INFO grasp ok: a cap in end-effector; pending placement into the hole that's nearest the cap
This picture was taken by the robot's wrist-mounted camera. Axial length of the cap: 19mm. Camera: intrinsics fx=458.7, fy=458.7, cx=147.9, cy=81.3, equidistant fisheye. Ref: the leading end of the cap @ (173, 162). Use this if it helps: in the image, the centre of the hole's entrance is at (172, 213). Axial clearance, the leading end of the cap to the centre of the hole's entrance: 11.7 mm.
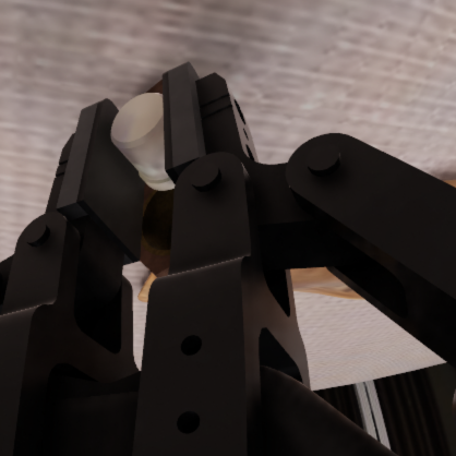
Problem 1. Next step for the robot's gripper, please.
Swing the cap's back end 10° toward the bottom of the picture and 7° to the far side, pivoting on its leading end. Move the cap 11.1 mm toward the bottom of the picture and 2.0 mm to the far side. Then guide it straight in.
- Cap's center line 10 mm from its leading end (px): (154, 138)
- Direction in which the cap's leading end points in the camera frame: [0.48, 0.69, 0.55]
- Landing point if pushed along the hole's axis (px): (199, 183)
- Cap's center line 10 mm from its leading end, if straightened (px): (147, 142)
